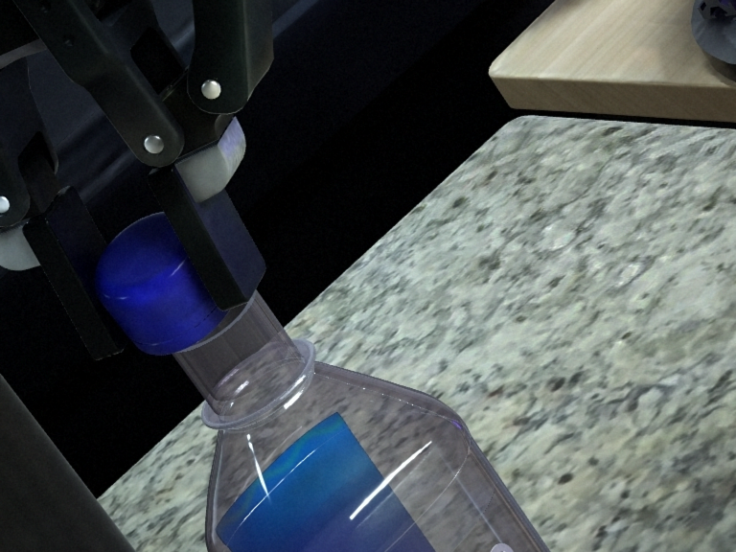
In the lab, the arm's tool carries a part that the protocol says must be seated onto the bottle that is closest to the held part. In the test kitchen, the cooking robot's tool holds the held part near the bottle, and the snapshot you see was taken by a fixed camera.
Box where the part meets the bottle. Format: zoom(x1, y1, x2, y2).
zoom(80, 190, 270, 380)
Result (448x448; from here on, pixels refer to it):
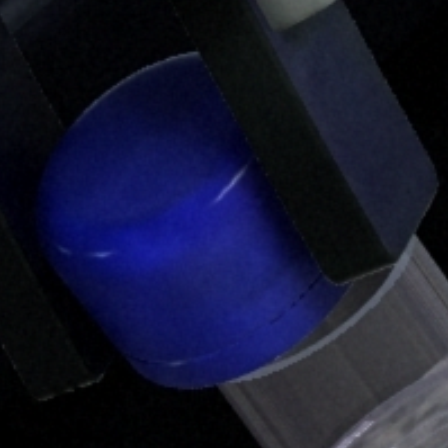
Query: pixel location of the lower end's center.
(249, 273)
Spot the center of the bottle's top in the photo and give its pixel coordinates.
(308, 300)
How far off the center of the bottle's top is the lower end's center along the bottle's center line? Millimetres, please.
6.0 mm
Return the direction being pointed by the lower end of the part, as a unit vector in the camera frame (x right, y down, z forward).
[0.49, 0.63, 0.60]
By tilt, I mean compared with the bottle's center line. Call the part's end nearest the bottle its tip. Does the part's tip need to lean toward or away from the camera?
It needs to lean toward the camera.
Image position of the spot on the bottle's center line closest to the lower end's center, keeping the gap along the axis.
(276, 255)
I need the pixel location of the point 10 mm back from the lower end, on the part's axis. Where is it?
(196, 210)
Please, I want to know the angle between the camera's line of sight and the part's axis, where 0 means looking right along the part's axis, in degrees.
54.7
